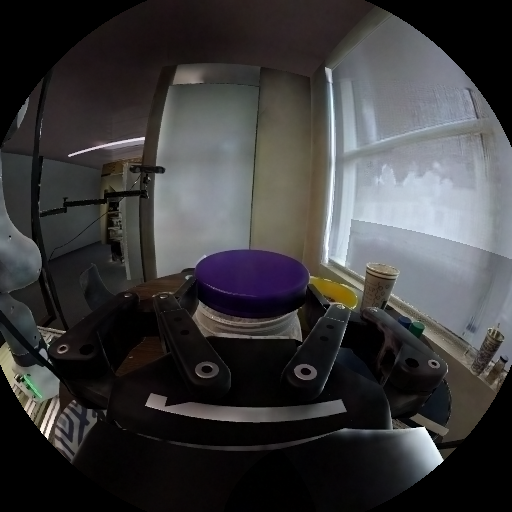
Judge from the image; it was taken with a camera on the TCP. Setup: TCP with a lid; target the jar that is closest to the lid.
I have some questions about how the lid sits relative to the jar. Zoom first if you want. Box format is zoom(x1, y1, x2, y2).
zoom(140, 220, 360, 440)
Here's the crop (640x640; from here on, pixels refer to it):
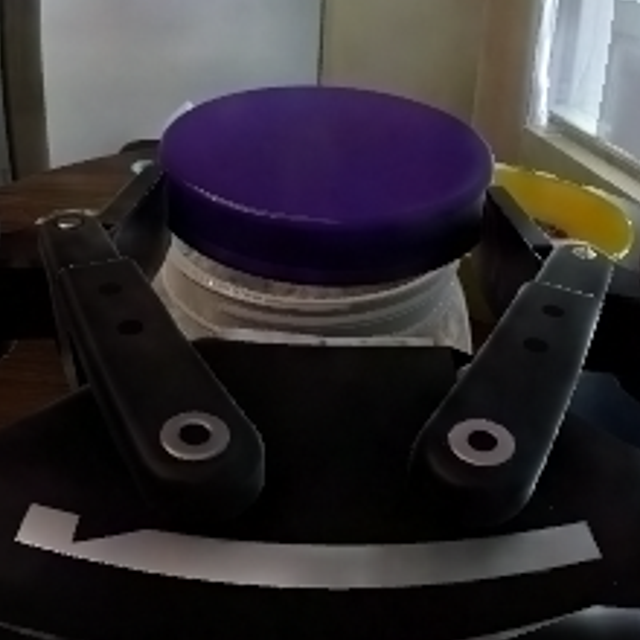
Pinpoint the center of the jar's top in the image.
(312, 217)
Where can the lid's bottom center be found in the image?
(325, 183)
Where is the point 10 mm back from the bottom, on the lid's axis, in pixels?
(327, 150)
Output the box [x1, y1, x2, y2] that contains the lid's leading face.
[154, 121, 493, 288]
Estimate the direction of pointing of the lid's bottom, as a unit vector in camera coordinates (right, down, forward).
[-0.06, 0.94, 0.33]
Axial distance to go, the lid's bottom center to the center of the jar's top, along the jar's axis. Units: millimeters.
12 mm
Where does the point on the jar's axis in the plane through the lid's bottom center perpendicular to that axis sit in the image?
(314, 178)
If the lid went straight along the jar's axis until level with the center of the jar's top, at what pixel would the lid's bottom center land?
(322, 222)
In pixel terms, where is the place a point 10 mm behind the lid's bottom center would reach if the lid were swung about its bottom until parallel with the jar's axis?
(327, 149)
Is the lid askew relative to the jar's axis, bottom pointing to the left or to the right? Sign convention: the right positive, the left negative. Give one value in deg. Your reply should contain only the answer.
0
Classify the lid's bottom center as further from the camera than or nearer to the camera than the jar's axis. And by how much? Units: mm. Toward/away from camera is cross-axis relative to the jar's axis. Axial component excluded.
Nearer, 3 mm
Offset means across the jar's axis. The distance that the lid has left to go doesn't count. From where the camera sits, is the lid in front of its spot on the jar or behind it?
in front
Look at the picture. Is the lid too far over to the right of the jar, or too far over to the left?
right
